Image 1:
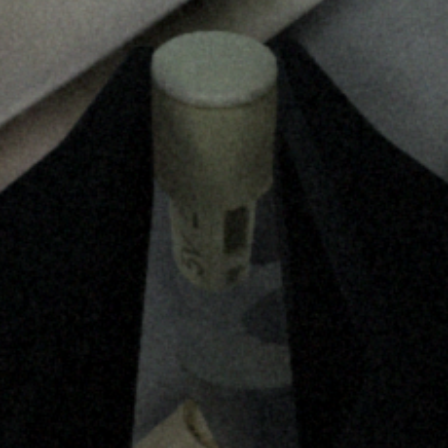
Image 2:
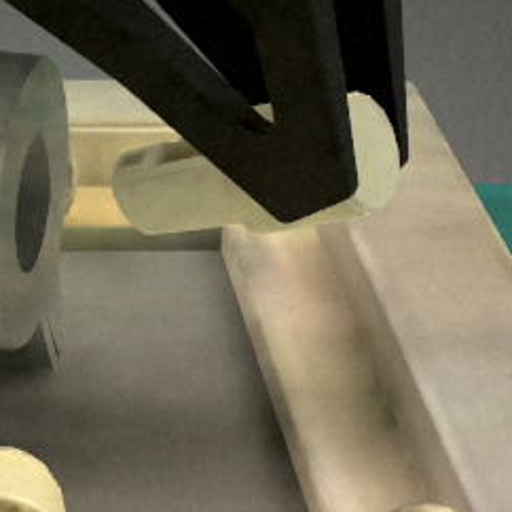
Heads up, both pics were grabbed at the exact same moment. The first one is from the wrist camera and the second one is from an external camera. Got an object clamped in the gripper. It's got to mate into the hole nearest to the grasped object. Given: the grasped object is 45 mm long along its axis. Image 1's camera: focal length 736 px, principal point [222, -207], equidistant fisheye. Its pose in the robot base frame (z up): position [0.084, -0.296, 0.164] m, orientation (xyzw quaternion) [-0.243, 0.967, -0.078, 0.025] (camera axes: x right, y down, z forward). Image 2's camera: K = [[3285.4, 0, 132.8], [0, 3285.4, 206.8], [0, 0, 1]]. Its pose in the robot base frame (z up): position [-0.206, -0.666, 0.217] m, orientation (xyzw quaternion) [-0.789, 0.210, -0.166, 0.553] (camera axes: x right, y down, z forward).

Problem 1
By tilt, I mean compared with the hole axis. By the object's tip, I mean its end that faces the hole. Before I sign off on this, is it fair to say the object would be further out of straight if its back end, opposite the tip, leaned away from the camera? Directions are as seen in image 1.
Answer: No
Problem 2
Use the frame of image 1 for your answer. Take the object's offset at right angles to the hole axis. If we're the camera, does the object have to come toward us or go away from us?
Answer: toward us
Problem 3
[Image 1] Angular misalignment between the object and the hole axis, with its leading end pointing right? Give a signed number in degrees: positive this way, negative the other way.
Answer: -15
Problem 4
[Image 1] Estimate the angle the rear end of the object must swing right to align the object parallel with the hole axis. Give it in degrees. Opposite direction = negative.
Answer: -15
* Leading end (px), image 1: [211, 264]
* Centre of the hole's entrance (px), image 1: [299, 309]
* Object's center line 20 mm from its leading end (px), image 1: [212, 184]
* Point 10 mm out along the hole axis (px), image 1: [283, 266]
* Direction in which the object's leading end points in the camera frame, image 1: [-0.02, 0.98, 0.19]
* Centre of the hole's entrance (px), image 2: [33, 202]
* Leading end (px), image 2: [136, 193]
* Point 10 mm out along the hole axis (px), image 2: [94, 209]
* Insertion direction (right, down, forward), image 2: [-0.97, -0.10, 0.20]
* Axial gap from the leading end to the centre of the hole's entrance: 14 mm
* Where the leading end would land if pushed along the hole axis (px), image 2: [52, 184]
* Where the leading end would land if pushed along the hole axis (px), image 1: [235, 324]
